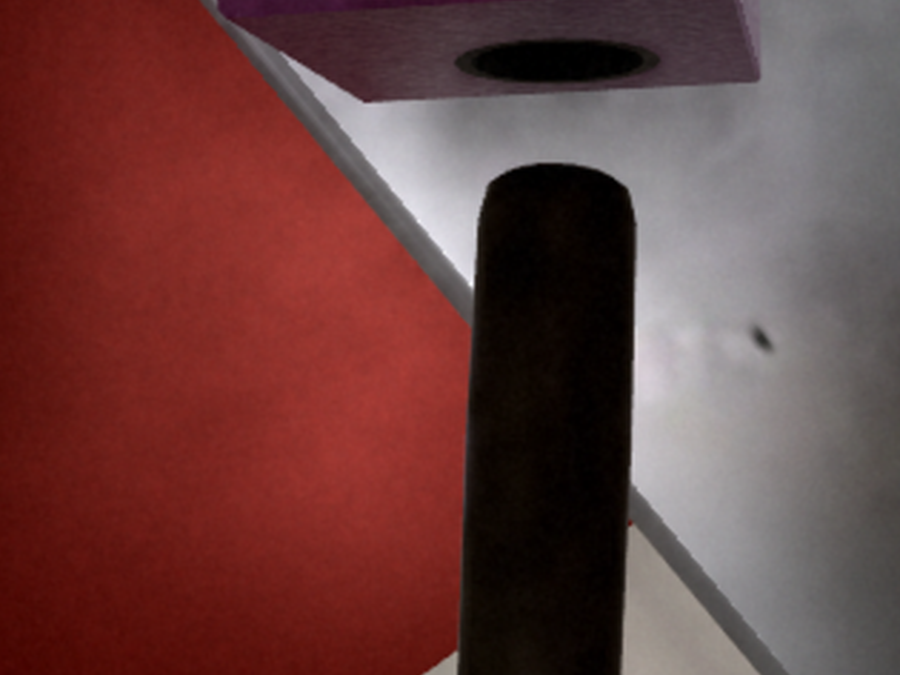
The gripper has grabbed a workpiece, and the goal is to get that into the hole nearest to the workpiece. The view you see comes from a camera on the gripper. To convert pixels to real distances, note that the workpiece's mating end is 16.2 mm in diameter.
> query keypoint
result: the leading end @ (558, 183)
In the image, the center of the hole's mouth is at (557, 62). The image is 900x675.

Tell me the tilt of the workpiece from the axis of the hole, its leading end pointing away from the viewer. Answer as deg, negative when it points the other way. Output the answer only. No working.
11
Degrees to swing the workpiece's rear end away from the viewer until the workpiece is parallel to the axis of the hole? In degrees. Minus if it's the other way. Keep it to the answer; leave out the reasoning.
11
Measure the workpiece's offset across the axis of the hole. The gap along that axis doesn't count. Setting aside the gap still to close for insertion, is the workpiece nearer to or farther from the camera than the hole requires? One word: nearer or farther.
farther
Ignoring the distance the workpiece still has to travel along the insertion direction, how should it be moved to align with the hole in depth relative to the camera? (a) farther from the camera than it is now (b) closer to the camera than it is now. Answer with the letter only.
b
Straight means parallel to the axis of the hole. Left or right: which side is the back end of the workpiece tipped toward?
Left
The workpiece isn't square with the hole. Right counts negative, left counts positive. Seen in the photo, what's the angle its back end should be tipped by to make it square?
-3°
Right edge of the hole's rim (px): (644, 61)
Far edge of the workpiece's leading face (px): (558, 206)
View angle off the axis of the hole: 78°
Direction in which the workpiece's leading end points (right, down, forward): [0.03, -0.98, 0.17]
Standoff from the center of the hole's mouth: 11.4 mm
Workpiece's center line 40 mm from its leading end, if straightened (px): (566, 578)
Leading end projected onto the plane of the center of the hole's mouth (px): (556, 69)
